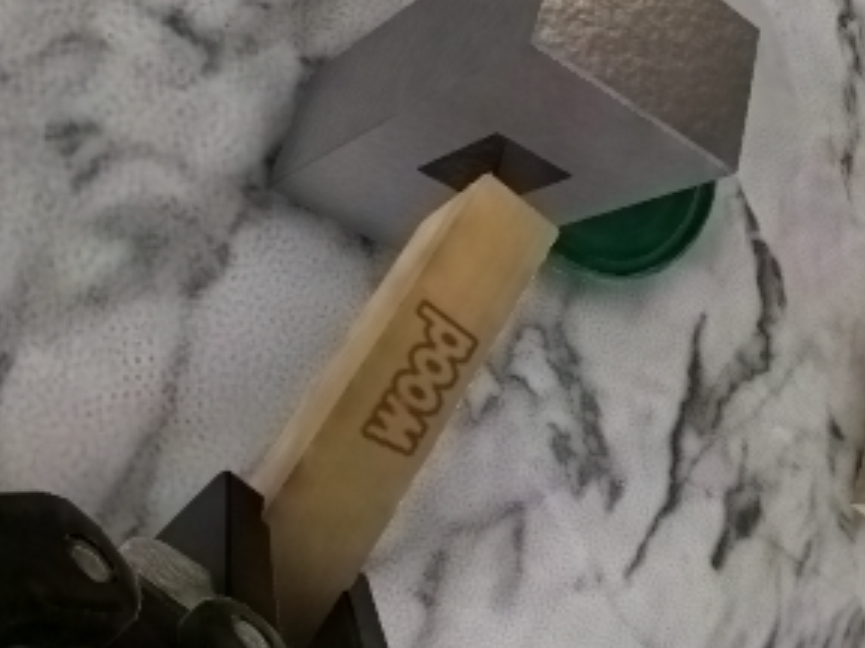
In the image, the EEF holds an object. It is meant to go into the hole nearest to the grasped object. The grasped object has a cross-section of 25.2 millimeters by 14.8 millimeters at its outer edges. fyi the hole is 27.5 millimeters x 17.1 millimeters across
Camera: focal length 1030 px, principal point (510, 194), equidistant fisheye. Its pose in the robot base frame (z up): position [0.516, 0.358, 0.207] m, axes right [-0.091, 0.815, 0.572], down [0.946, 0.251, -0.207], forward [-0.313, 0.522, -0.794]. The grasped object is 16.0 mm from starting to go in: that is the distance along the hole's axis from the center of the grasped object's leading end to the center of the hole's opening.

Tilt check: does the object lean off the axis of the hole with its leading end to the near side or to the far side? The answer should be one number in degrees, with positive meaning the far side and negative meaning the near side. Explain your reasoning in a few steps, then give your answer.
If it were straight, the object would be seen about 68° from end-on
It's seen about 60° from end-on
Its tail end leans 68 - 60 = 8° to the near side, so its leading end points to the far side
Final answer: +8

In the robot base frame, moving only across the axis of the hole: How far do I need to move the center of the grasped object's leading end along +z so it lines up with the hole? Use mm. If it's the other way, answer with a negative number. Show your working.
Move right ≈ -2.1 mm, along [0.17, 0.86, 0.48]
Move to the far side ≈ 15.0 mm, along [0.09, 0.47, -0.88]
z: -2.1 × 0.48 + 15.0 × -0.88 = -14.2 mm
Final answer: -14.2

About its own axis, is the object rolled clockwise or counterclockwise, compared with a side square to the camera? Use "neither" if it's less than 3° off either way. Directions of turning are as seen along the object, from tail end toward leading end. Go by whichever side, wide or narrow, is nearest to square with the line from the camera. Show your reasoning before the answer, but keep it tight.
Across its leading end, its midline runs from (453, 196) to (523, 251)
Square to the camera, that would run from (450, 200) to (527, 248)
So it's rolled about 13° clockwise
Final answer: Clockwise

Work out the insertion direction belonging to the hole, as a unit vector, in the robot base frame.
[-0.98, 0.19, 0.00]

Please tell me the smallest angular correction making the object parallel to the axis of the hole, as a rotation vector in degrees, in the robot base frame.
[0, 1, 17]

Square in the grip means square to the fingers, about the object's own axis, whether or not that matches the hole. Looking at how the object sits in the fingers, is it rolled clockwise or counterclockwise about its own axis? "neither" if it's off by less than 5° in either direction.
Counterclockwise

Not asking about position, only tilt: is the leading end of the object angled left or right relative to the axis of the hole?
Right

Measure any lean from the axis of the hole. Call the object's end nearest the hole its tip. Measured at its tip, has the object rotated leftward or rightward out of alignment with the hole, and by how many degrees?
Rightward, 14°

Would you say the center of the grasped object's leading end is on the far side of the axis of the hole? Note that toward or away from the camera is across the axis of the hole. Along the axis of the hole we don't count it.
No

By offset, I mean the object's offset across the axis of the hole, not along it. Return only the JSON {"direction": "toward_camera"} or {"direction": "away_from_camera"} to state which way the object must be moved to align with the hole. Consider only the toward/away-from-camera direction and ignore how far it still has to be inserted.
{"direction": "away_from_camera"}

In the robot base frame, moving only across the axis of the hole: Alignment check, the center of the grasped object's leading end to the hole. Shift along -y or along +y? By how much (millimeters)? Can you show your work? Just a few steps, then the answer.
Move right ≈ -2.1 mm, along [0.17, 0.86, 0.48]
Move to the far side ≈ 15.0 mm, along [0.09, 0.47, -0.88]
y: -2.1 × 0.86 + 15.0 × 0.47 = 5.2 mm
Final answer: 5.2 mm +y

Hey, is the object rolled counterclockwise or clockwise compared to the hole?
Counterclockwise

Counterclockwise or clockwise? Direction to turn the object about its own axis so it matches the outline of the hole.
Clockwise

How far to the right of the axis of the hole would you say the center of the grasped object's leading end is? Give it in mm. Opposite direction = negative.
+2.1

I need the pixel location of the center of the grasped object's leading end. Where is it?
(489, 224)

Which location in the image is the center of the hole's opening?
(491, 172)

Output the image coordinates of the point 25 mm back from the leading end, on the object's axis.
(412, 345)

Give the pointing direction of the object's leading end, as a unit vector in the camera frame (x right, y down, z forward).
[0.45, -0.72, 0.53]

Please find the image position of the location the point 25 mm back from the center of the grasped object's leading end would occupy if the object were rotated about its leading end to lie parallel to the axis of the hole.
(447, 368)

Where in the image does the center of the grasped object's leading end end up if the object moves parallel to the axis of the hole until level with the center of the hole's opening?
(513, 139)

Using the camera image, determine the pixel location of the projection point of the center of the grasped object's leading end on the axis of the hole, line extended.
(468, 251)

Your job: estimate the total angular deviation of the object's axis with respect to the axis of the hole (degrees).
17
